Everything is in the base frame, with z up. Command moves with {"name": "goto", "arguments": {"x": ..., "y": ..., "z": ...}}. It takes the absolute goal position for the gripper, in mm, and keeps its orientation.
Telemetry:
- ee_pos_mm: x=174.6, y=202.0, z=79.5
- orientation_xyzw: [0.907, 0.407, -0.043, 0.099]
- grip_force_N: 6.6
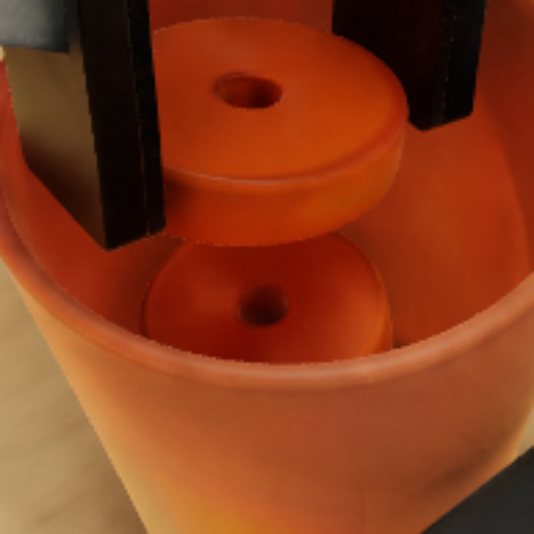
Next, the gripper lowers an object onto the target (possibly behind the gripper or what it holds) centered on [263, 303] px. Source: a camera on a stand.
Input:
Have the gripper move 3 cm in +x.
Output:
{"name": "goto", "arguments": {"x": 204.6, "y": 202.0, "z": 79.5}}
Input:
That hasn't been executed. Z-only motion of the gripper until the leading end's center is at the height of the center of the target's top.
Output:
{"name": "goto", "arguments": {"x": 174.6, "y": 202.0, "z": 42.5}}
